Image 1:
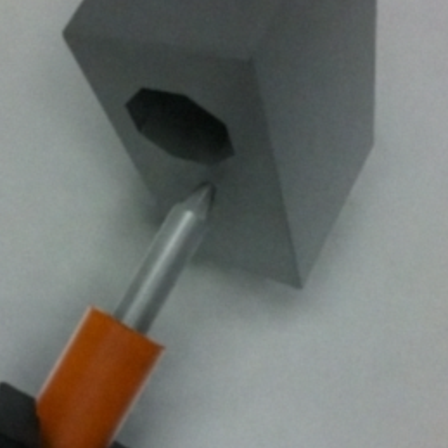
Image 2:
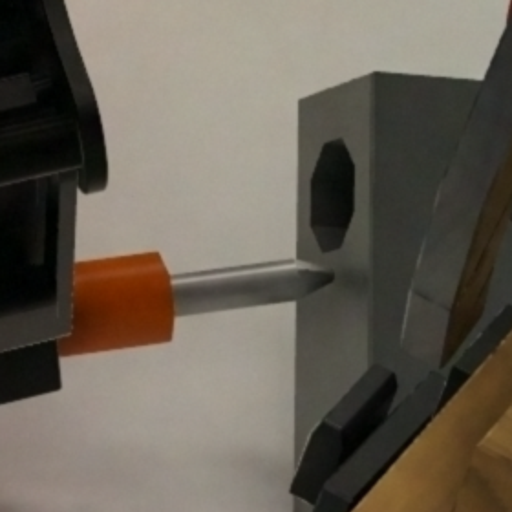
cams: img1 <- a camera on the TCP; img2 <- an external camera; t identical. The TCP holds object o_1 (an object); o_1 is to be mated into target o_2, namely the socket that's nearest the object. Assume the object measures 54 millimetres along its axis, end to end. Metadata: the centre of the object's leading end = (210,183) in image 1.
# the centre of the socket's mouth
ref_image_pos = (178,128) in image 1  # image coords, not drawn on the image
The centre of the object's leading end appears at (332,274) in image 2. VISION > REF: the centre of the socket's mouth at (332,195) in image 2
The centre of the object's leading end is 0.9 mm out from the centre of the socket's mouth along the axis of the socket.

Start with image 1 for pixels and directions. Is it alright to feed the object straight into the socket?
No. Swing the object's rear end 12° towards the camera, pivoting on its leading end. Move the object 8 mm left and 9 mm towards the camera. Then slide it straight in.
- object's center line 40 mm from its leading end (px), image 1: (84,401)
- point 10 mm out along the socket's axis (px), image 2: (268,191)
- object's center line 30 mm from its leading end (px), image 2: (134,301)
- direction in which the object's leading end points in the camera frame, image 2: [0.93, -0.13, 0.34]
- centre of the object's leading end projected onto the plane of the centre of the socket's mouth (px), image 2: (338,274)
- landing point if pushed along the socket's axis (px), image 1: (212,178)
